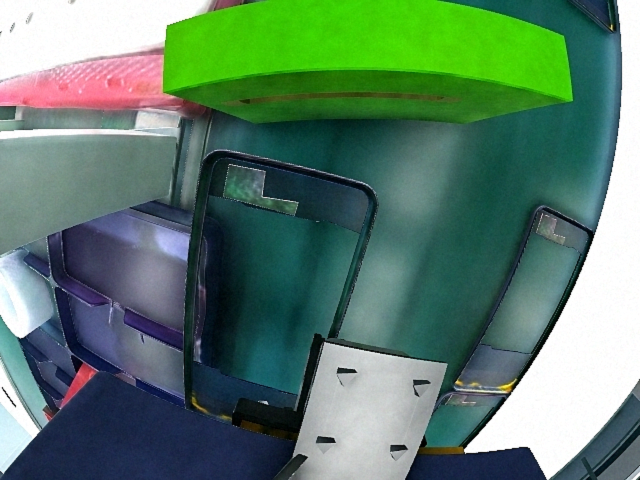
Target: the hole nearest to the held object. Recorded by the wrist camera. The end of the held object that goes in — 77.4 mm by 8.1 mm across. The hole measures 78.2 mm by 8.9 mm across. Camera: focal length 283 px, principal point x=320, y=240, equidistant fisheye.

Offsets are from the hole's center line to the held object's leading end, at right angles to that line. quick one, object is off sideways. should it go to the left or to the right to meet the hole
to the right
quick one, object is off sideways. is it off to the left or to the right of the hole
to the left
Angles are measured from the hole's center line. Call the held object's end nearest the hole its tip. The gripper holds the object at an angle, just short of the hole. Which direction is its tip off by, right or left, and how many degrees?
Right, 16 degrees
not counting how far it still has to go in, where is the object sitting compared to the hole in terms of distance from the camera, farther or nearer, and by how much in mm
farther, 9.7 mm
